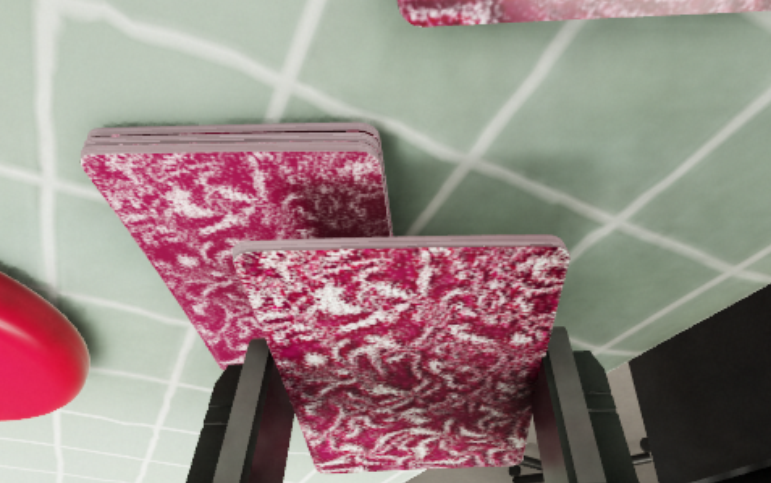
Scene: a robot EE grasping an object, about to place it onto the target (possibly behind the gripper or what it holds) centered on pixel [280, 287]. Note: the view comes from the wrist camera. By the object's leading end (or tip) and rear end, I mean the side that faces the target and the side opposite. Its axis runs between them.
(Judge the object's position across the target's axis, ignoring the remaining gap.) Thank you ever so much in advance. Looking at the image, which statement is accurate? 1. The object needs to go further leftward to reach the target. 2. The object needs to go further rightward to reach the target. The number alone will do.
1
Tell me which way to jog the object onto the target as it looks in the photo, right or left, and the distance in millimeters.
Left, 32.6 millimeters
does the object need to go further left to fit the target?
yes
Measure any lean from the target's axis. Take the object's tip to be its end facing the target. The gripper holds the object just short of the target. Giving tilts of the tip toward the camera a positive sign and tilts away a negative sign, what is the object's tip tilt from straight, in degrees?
-6°
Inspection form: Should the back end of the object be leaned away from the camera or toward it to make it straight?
The back end should be leaned 6° away from the camera.
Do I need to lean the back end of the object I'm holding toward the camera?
No.
